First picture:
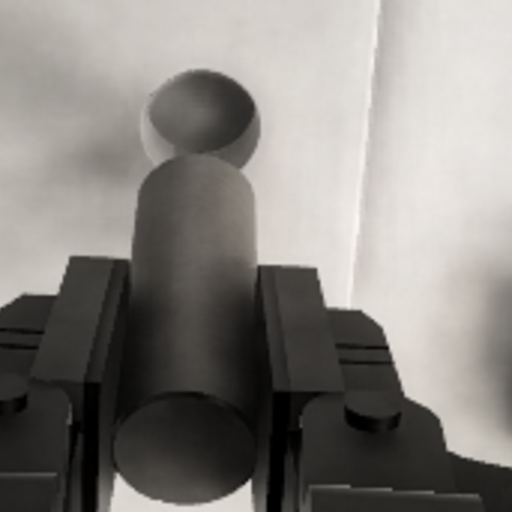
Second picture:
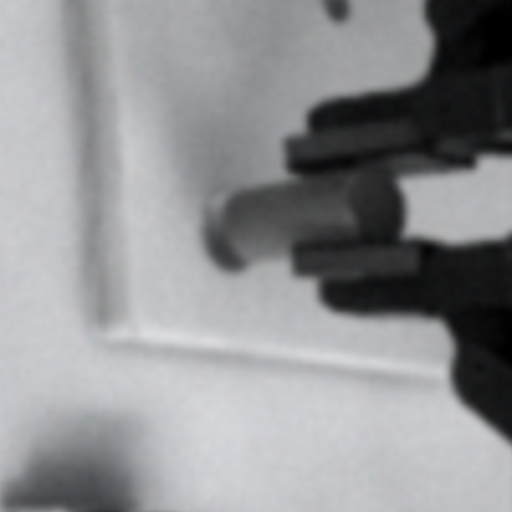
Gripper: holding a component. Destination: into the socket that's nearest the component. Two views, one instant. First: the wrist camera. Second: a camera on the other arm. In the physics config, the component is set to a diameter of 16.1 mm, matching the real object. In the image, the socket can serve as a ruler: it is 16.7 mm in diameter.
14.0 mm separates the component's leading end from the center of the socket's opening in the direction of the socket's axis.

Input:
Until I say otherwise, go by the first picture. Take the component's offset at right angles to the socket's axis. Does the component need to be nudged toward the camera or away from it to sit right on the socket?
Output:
Toward it
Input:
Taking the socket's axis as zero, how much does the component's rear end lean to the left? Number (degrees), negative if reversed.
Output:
1
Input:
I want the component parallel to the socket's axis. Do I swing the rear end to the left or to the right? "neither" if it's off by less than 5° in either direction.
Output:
neither
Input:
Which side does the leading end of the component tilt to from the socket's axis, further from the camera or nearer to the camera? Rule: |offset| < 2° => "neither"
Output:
nearer
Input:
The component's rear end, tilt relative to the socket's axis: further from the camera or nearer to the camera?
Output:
further
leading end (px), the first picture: (196, 204)
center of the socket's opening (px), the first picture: (200, 128)
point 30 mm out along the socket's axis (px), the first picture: (198, 205)
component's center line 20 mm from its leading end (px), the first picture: (192, 290)
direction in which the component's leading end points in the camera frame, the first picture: [0.01, -0.56, 0.83]
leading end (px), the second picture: (251, 226)
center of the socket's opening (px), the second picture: (229, 234)
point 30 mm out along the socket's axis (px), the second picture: (319, 226)
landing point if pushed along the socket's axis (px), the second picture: (209, 230)
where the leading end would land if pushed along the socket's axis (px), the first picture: (197, 168)
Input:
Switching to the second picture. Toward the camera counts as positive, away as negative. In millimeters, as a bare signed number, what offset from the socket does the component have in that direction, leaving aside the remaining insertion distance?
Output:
6.0
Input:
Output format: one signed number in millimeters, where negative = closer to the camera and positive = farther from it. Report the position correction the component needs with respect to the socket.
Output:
6.0
